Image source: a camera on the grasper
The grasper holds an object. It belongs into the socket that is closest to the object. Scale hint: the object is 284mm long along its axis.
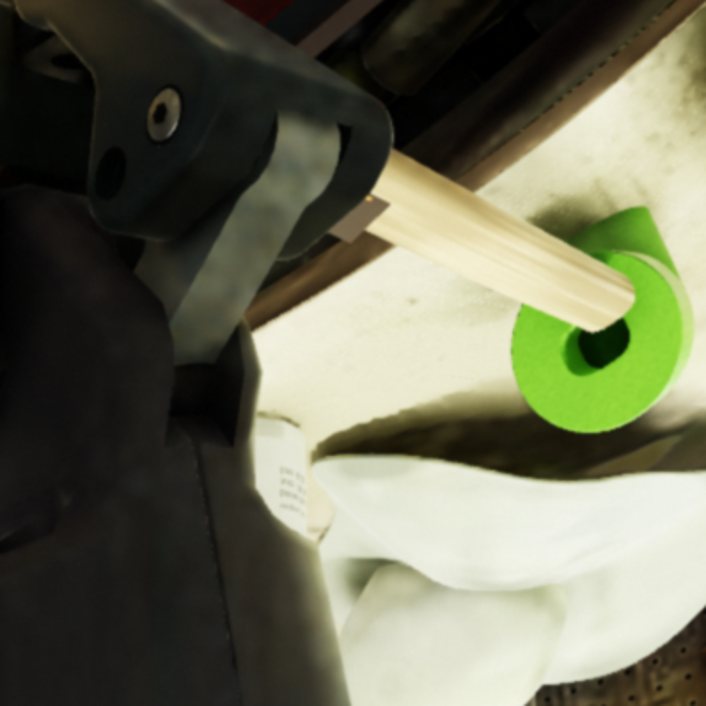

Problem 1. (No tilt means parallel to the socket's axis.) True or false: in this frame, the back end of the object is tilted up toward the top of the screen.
True
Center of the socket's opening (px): (594, 342)
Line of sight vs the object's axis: 35°
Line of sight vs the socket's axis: 15°
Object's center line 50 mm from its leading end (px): (526, 264)
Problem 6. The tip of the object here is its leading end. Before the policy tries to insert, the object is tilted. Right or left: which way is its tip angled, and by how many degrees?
Right, 14 degrees
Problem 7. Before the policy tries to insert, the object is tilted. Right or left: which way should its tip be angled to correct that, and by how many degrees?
Left, 14 degrees
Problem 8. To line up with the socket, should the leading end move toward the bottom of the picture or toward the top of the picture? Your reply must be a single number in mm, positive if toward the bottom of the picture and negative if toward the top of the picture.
12.2
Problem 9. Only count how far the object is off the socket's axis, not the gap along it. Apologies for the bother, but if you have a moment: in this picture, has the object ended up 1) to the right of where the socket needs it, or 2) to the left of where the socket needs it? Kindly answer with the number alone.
1
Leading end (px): (607, 304)
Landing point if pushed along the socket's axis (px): (611, 303)
